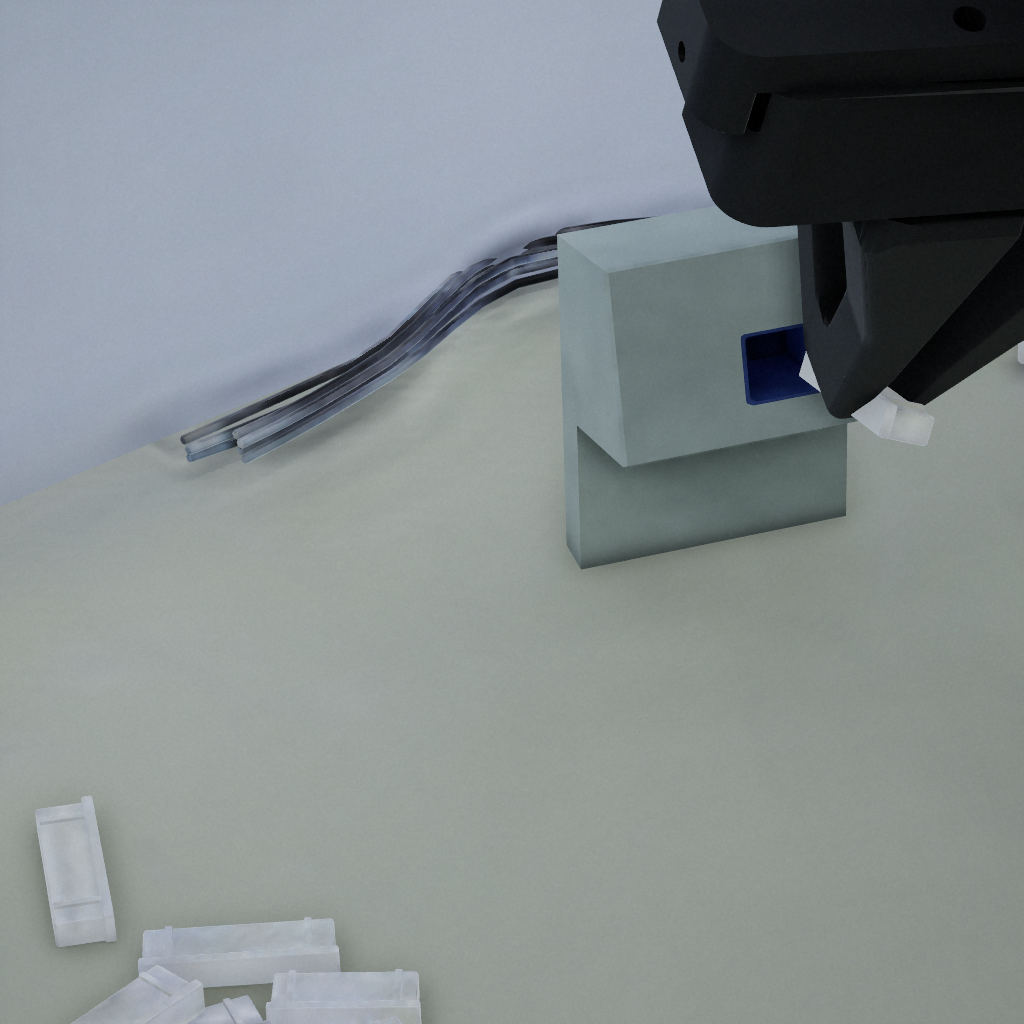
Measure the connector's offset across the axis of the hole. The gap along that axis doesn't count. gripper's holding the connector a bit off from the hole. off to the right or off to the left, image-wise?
to the right
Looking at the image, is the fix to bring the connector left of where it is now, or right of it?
The fix is to bring it left.
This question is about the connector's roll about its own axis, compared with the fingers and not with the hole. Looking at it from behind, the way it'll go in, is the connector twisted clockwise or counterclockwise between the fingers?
clockwise
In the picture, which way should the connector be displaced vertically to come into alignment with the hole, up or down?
Down
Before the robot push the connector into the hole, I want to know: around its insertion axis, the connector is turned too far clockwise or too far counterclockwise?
Too far clockwise
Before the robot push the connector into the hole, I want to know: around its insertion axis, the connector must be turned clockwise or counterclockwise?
Counterclockwise
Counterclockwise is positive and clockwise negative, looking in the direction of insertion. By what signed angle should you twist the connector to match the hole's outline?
+22°
